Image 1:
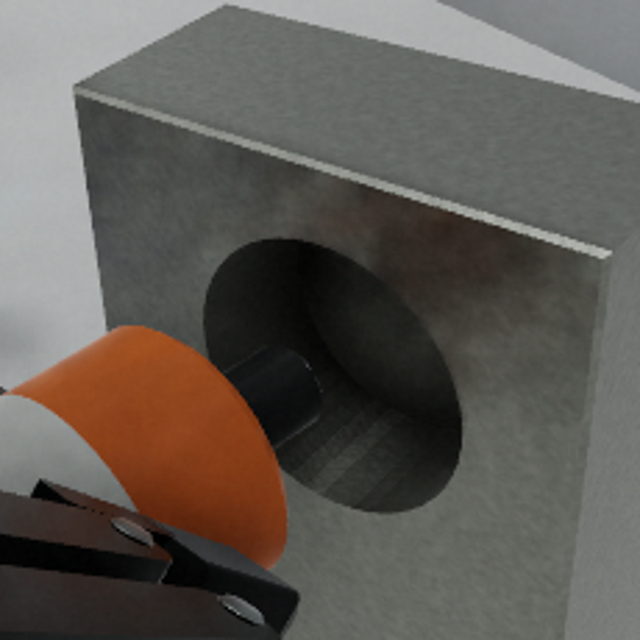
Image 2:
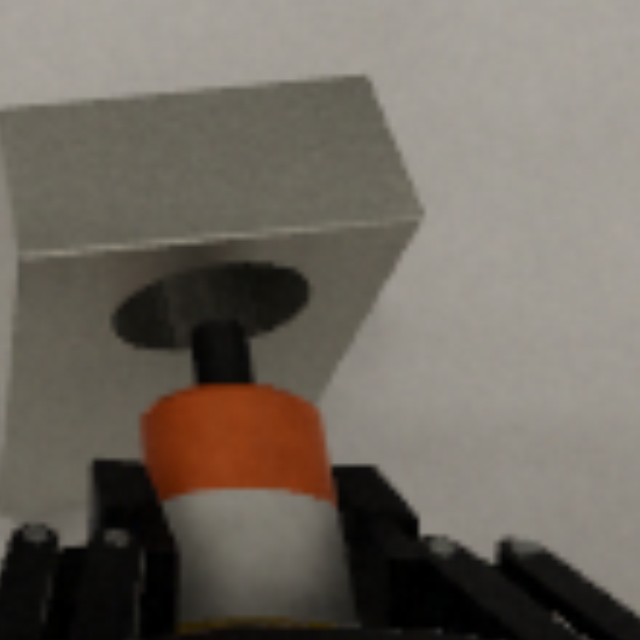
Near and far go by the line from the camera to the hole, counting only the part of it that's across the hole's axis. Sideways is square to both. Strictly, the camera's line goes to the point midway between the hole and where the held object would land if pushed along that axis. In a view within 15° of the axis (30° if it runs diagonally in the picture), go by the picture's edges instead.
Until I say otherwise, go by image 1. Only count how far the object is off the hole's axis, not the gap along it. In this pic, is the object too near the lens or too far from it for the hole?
Too near
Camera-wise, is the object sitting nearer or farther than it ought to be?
nearer
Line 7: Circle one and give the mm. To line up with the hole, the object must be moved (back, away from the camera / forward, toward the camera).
Back, away from the camera, 1.8 mm
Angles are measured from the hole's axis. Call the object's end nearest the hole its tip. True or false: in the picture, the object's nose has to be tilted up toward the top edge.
True
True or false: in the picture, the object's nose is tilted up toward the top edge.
False
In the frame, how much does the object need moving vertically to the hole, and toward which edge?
2.1 mm, toward the bottom edge
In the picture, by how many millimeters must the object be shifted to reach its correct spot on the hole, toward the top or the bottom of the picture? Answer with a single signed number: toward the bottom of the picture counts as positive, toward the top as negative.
+2.1 mm
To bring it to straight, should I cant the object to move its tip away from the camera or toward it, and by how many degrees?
Tip away from the camera, 6°
